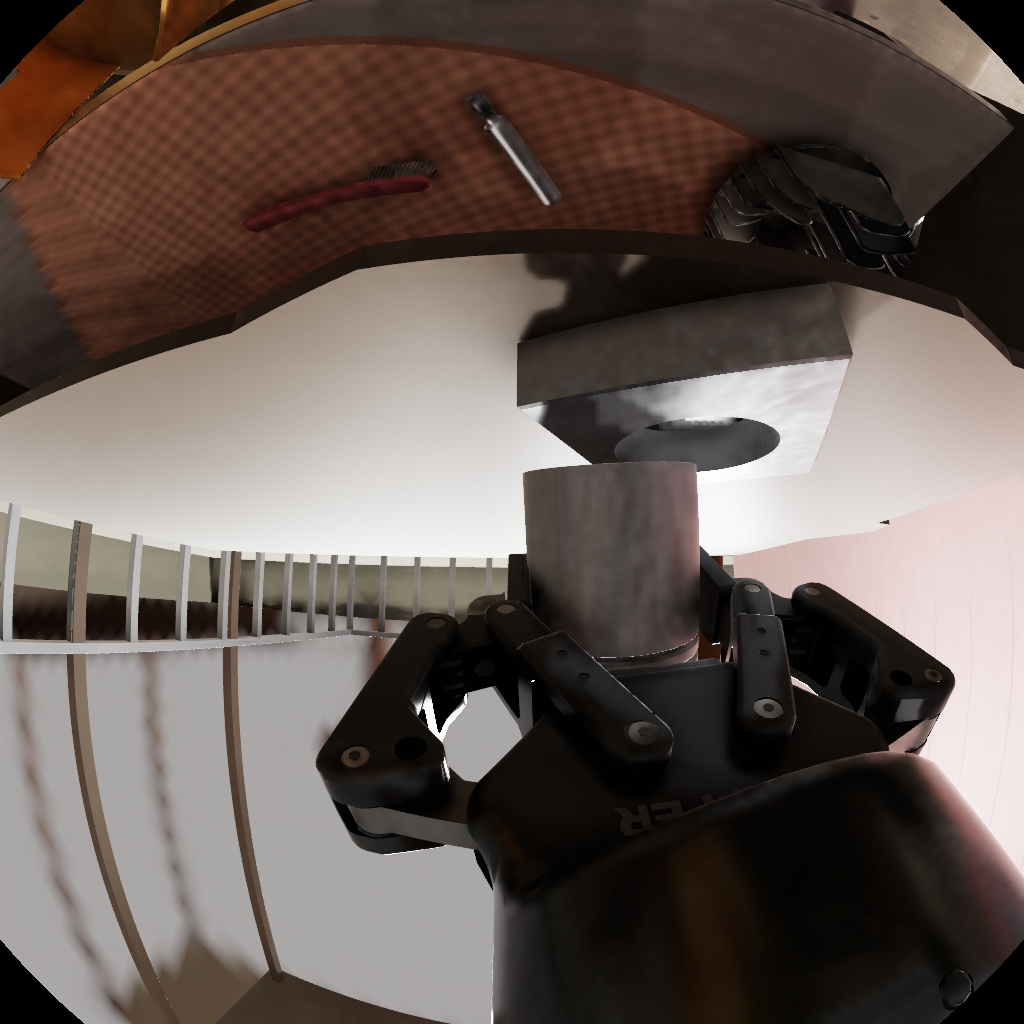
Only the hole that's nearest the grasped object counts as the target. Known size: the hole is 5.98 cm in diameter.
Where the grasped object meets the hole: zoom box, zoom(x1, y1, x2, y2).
zoom(300, 270, 880, 850)
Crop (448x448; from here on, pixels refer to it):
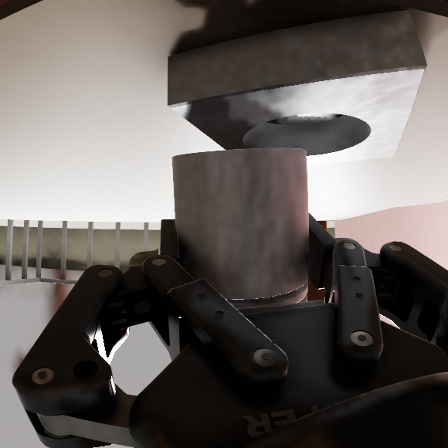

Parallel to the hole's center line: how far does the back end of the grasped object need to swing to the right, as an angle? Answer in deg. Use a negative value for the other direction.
0

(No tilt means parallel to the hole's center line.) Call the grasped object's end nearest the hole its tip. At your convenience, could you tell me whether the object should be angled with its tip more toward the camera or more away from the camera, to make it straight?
Away

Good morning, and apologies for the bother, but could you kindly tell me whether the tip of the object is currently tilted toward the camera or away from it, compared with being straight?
Toward
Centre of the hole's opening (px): [307, 138]
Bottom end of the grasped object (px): [238, 153]
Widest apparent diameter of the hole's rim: 129 px
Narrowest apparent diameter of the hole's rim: 42 px
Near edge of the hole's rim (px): [312, 113]
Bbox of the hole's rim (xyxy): [243, 113, 371, 156]
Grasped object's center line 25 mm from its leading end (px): [241, 210]
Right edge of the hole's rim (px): [369, 135]
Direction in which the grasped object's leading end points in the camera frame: [-0.05, -1.00, -0.03]
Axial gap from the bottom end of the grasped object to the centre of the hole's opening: 8 mm
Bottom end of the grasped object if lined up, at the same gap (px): [308, 154]
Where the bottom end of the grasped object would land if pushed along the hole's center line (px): [238, 136]
